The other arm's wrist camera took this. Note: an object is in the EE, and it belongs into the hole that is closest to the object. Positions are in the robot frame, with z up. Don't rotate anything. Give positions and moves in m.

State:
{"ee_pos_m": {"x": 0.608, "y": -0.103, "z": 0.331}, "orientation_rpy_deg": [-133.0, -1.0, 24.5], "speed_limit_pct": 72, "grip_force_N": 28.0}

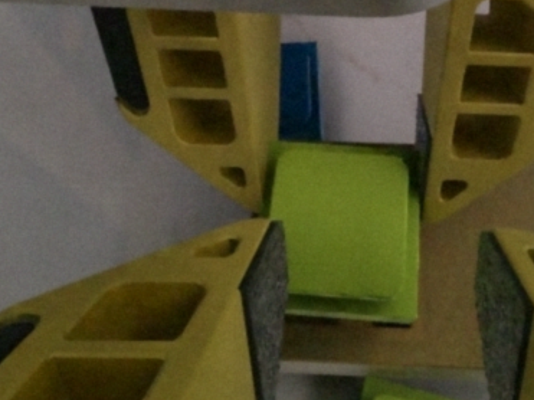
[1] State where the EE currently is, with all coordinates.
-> {"x": 0.608, "y": -0.103, "z": 0.331}
